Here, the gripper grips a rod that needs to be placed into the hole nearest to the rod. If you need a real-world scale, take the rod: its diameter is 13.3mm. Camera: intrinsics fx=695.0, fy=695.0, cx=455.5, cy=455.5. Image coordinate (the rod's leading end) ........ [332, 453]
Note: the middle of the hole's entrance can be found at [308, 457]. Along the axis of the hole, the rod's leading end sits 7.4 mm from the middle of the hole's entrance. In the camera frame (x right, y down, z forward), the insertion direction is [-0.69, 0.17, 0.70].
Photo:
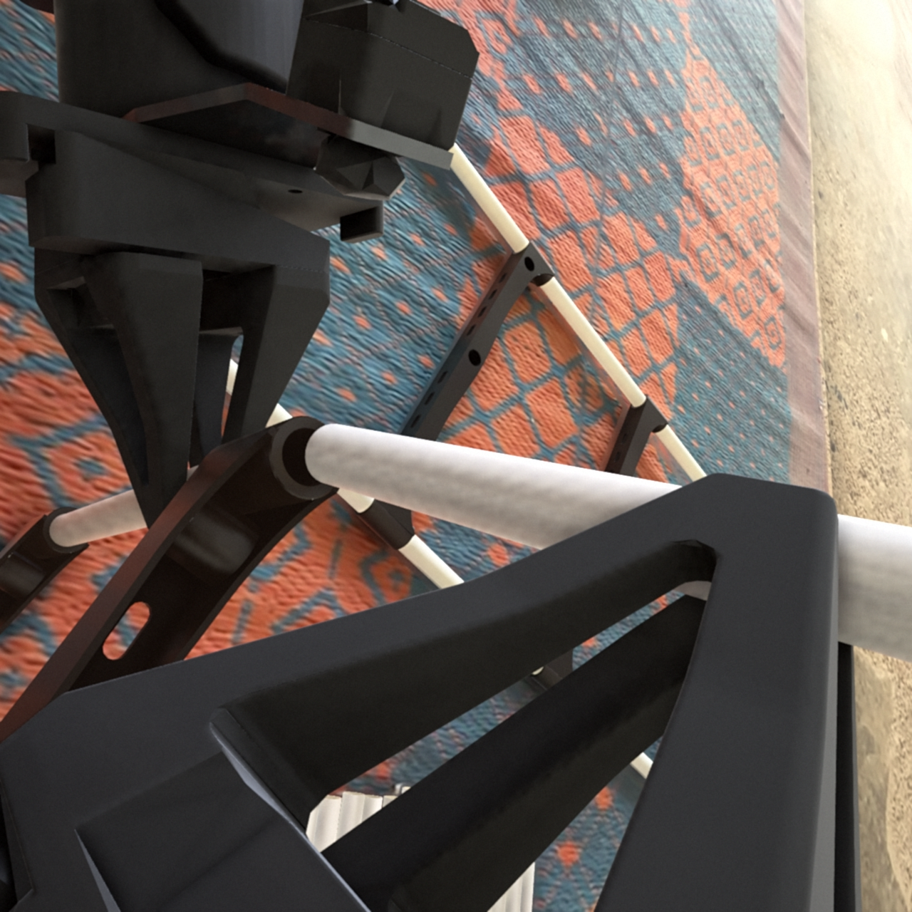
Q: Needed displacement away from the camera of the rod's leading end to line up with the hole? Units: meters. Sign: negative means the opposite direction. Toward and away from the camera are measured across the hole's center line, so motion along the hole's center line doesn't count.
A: -0.0013
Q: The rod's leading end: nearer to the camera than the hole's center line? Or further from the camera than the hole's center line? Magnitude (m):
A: further, 0.0013 m
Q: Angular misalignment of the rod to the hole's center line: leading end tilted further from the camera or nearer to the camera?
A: further
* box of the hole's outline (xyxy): [281, 427, 333, 486]
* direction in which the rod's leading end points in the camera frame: [-0.66, -0.13, 0.74]
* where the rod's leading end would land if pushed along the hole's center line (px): [314, 459]
